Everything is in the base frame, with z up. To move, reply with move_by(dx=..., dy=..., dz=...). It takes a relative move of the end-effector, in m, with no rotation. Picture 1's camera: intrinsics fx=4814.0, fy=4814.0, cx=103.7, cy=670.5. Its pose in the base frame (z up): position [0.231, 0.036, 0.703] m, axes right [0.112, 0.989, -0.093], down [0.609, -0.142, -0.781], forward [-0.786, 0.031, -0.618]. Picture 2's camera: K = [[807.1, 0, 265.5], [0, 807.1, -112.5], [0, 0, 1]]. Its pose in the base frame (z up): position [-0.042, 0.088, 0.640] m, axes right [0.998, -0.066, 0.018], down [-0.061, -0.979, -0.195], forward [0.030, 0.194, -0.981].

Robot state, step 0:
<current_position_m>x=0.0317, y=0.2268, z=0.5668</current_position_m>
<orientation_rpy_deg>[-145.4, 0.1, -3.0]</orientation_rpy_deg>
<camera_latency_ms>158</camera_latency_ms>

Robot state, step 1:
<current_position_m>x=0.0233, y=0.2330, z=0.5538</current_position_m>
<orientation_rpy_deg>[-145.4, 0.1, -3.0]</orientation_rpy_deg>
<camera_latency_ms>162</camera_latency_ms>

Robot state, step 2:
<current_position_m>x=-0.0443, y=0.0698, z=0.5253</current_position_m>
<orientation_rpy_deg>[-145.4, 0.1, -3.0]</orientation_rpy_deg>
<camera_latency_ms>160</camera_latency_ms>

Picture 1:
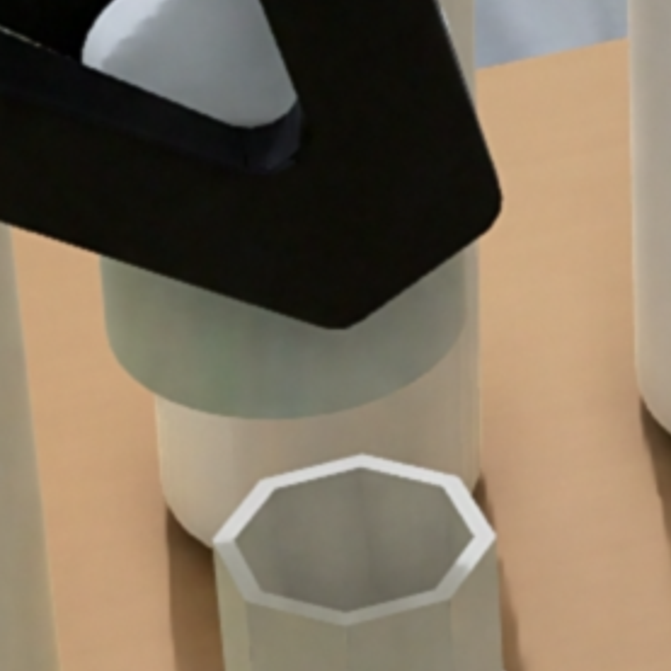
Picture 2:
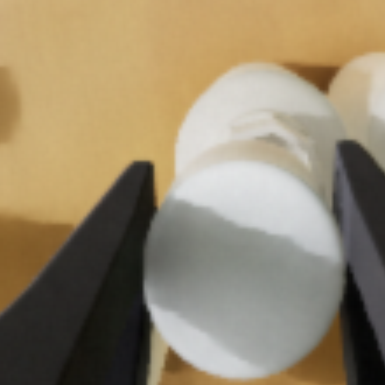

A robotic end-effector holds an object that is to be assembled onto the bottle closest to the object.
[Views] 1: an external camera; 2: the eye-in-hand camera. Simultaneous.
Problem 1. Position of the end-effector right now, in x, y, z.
x=-0.0443, y=0.0698, z=0.5253
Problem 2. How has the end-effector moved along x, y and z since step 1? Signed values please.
x=-0.0676, y=-0.1632, z=-0.0285
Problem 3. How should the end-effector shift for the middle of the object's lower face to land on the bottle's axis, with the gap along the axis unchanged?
move_by(dx=0.0035, dy=0.0031, dz=0.0000)
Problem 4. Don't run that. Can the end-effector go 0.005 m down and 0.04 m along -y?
move_by(dx=0.0000, dy=-0.0400, dz=-0.0050)
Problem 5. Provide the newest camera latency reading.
160 ms
